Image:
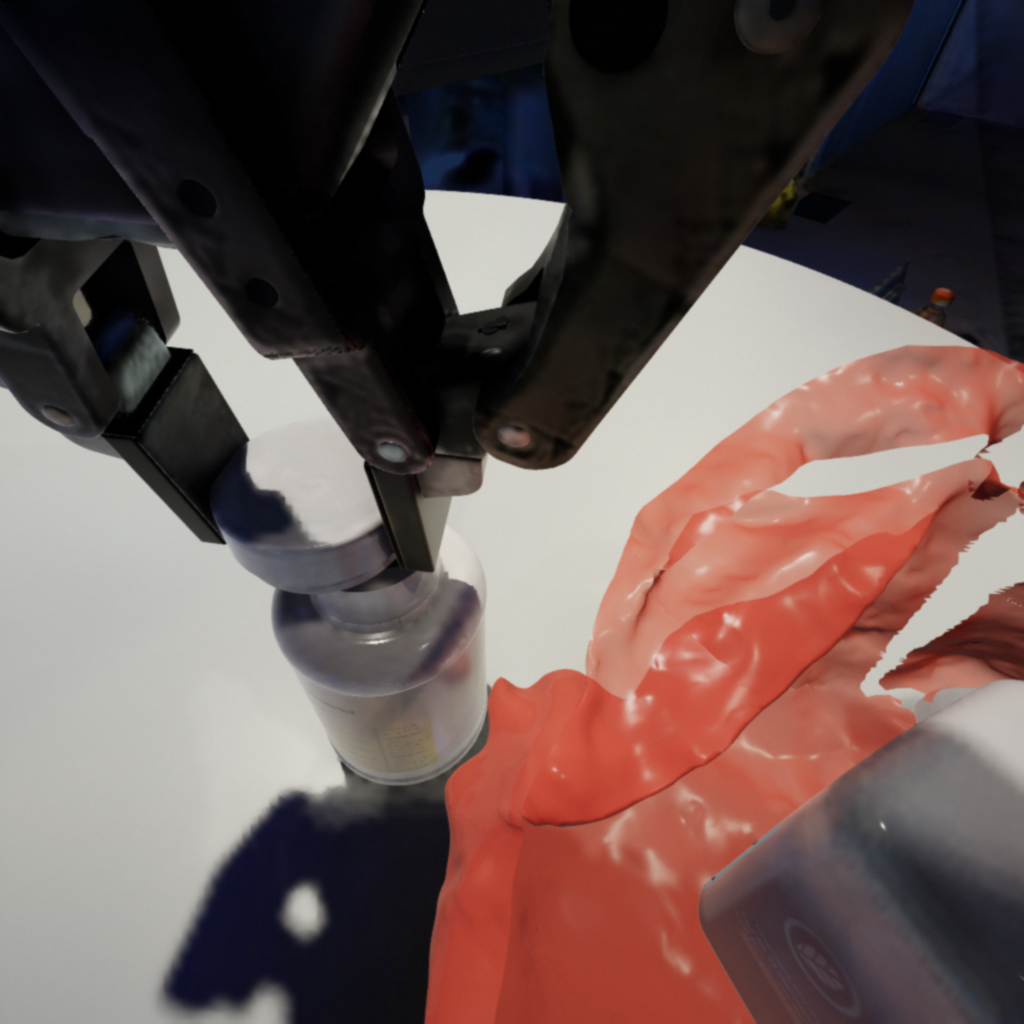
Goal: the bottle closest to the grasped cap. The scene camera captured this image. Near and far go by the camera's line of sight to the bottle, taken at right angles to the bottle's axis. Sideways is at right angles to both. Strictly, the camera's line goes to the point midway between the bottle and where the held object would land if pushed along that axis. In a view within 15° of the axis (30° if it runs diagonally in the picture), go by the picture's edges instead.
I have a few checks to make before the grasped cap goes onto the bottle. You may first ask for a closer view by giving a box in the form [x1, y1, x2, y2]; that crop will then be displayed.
[160, 410, 510, 760]
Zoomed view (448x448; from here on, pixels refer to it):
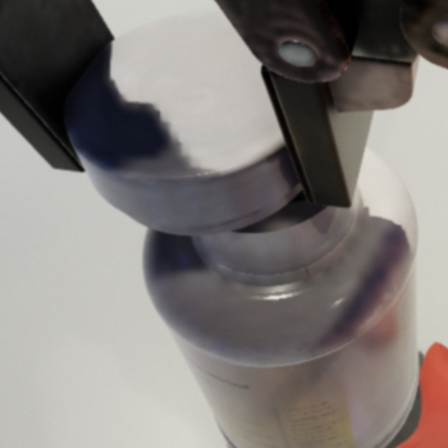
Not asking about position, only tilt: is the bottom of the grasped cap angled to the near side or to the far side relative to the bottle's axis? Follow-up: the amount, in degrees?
0°
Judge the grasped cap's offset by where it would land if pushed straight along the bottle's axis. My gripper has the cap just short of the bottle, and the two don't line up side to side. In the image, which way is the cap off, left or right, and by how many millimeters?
Left, 7.8 mm
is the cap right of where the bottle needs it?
no
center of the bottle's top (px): [266, 161]
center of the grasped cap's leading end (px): [215, 150]
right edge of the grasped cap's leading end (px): [317, 125]
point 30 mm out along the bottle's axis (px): [235, 34]
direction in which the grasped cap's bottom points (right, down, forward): [-0.04, 0.69, 0.72]
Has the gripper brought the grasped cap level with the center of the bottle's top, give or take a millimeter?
no
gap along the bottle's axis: 0.61 cm
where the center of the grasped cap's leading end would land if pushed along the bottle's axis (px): [222, 172]
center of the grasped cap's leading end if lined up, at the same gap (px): [260, 139]
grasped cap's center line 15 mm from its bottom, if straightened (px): [196, 88]
